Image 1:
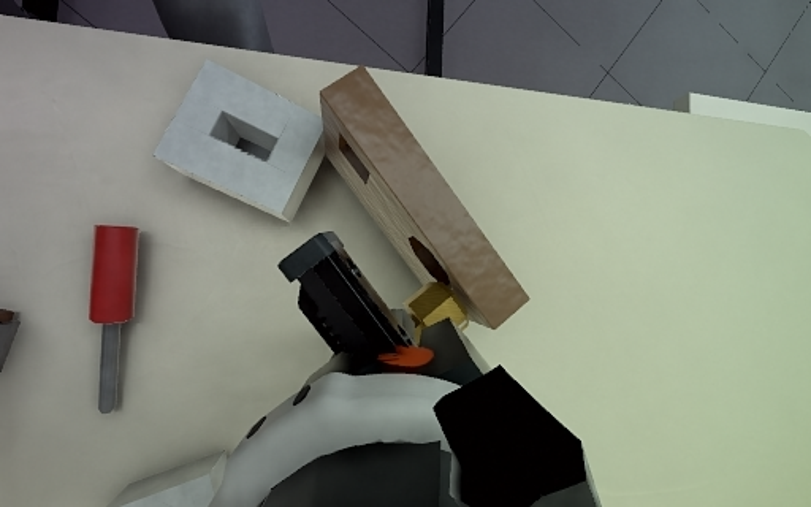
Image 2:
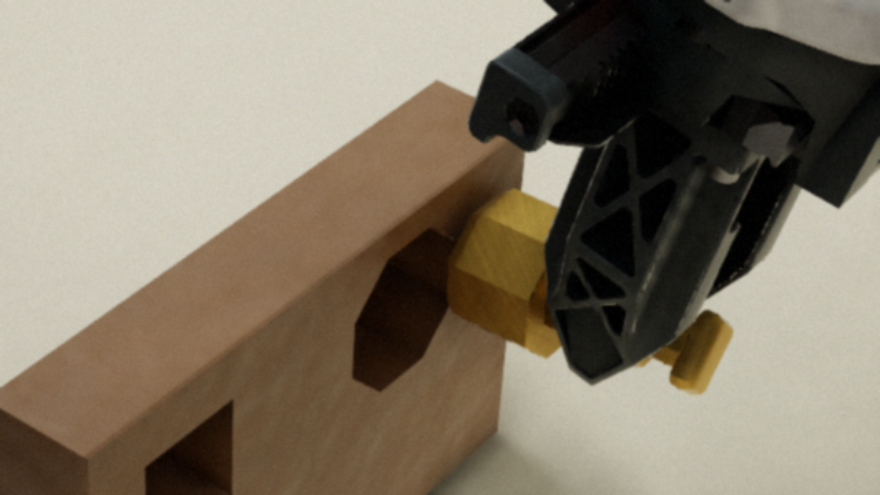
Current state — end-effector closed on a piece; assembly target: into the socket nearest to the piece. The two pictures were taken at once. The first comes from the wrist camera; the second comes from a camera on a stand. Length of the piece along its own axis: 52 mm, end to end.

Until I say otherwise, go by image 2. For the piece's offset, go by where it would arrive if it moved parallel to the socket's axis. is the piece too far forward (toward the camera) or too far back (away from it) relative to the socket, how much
too far back, 13.1 mm

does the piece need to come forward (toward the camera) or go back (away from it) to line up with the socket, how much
forward, 13.1 mm

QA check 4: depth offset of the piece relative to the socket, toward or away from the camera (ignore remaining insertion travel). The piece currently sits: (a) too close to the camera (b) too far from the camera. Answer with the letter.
b

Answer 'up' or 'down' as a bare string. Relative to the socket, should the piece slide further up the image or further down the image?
down

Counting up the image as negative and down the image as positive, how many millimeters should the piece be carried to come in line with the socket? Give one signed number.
+16.1 mm
